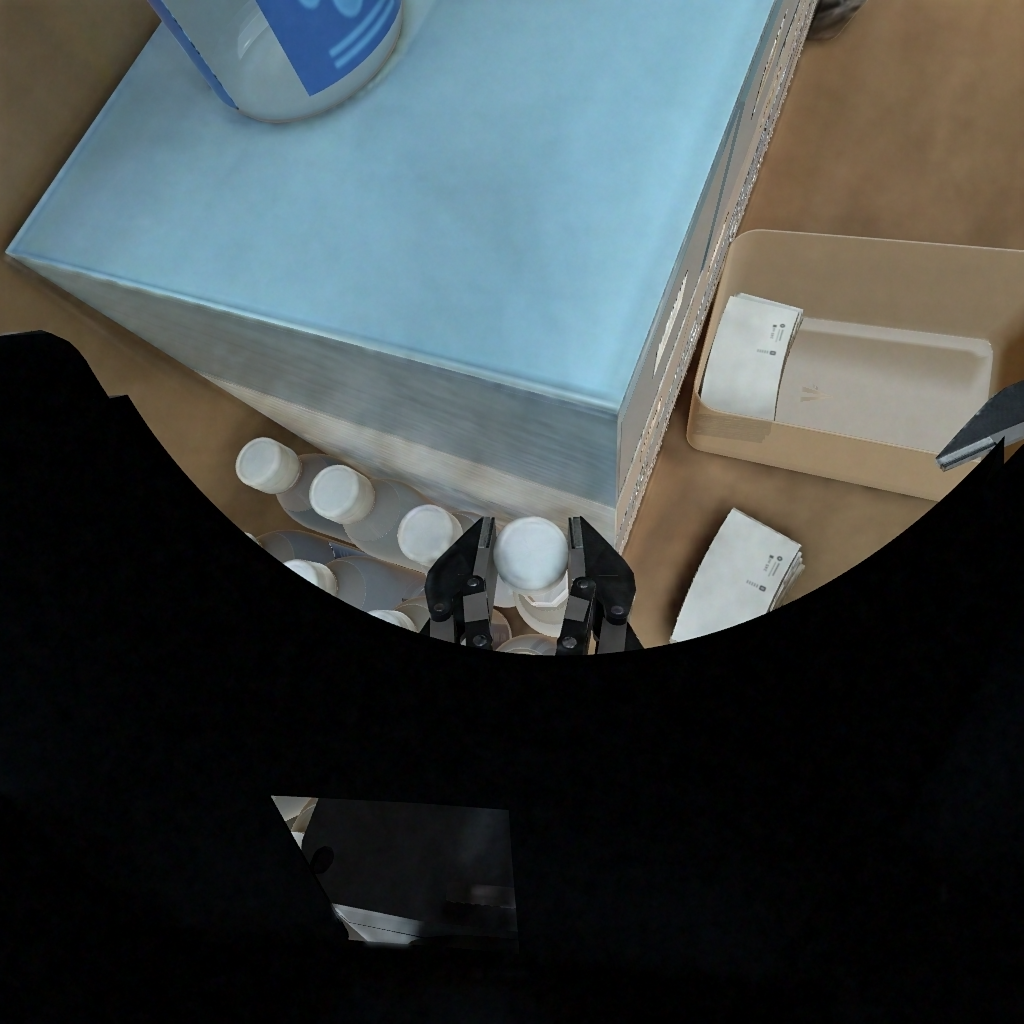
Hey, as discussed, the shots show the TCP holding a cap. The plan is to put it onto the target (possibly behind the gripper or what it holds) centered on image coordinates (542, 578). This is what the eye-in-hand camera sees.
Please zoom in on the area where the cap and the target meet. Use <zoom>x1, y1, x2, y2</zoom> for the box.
<zoom>480, 510, 600, 630</zoom>
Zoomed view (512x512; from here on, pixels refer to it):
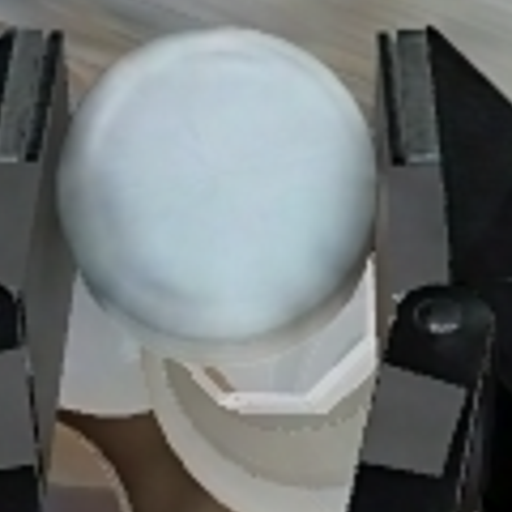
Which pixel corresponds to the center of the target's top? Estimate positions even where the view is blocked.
(266, 293)
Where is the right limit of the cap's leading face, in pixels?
(376, 213)
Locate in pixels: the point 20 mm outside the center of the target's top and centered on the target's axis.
(238, 271)
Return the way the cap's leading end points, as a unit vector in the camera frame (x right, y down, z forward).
[0.07, 0.31, 0.95]
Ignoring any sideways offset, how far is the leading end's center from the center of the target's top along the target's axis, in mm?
Unclear from nearly end-on: roughly 1 to 23 mm. A look from the side would help.
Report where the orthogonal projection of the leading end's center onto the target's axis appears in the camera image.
(239, 272)
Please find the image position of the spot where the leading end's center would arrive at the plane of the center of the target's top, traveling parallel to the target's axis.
(250, 240)
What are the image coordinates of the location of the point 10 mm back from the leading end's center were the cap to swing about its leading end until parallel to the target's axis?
(204, 198)
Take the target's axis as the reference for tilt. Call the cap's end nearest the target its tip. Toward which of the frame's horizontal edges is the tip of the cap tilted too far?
Toward the bottom edge
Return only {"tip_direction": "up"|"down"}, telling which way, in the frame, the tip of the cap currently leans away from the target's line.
{"tip_direction": "down"}
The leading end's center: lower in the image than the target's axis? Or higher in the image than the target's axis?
Higher
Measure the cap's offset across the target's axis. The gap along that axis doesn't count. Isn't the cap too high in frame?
Yes
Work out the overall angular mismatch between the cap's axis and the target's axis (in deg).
8.8 degrees
